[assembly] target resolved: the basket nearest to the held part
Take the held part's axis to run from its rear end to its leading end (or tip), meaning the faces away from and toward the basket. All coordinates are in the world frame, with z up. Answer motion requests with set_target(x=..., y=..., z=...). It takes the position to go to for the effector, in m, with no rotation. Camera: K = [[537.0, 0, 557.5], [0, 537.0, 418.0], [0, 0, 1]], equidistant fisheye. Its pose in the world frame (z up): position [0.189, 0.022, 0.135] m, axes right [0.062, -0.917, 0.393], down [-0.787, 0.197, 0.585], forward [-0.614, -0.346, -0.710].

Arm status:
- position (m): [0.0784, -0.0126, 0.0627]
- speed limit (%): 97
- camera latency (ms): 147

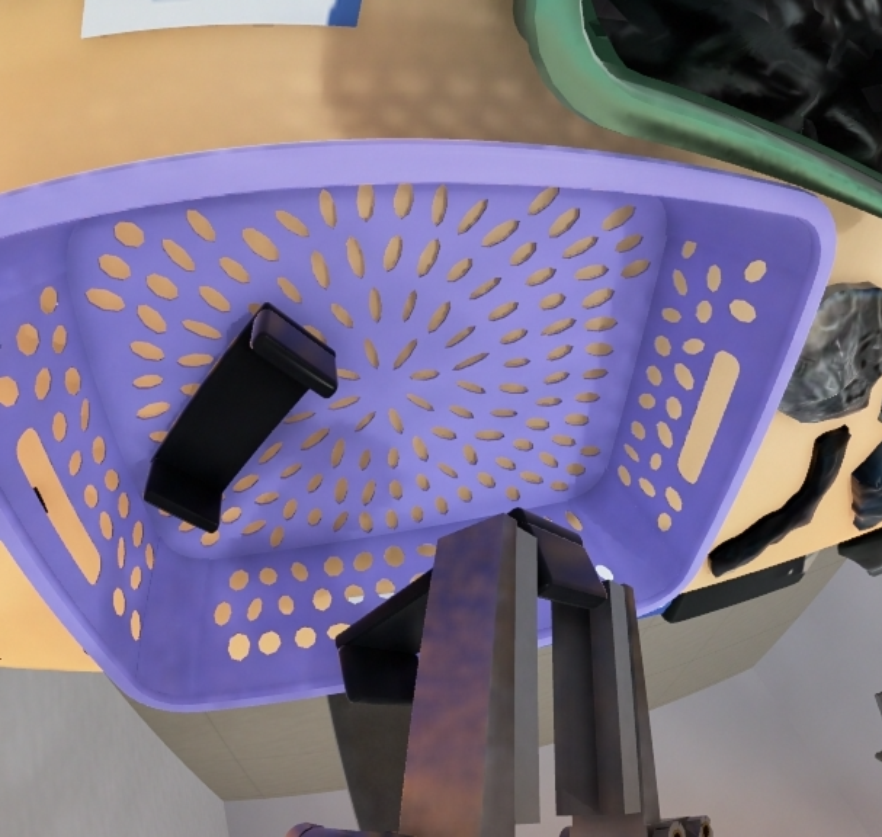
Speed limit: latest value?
97%
